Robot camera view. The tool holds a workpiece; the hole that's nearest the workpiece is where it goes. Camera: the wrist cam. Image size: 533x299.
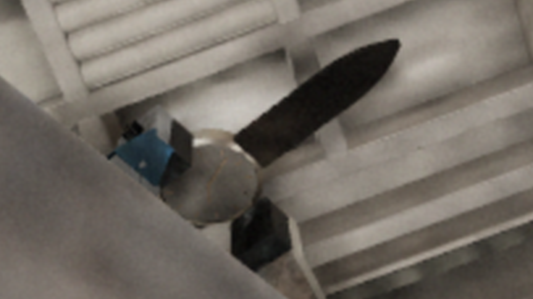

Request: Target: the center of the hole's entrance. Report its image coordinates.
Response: (215, 138)
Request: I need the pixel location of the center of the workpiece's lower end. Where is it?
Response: (209, 168)
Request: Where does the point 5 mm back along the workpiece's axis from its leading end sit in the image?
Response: (209, 179)
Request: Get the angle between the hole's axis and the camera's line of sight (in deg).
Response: 22°
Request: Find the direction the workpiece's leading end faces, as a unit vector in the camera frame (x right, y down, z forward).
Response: [-0.05, -0.41, 0.91]
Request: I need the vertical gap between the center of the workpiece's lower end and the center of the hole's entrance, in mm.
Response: 11.1 mm
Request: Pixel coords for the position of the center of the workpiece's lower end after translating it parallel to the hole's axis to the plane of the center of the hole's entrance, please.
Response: (209, 154)
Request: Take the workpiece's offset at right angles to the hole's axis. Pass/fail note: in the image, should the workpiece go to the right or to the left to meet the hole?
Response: To the right
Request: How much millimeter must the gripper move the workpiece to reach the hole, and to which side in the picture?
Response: 2.1 mm to the right
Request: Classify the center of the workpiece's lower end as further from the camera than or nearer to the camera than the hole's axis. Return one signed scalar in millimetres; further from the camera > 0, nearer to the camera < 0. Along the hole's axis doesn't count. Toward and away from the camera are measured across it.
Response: 6.1
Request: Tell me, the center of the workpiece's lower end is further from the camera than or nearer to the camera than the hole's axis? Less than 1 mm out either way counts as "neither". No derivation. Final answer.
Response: Further
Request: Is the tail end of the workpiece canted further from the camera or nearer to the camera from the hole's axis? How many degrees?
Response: Further, 15°
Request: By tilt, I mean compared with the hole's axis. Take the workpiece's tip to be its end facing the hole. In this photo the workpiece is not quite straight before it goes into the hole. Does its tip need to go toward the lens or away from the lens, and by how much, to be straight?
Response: Away from the lens, 15°
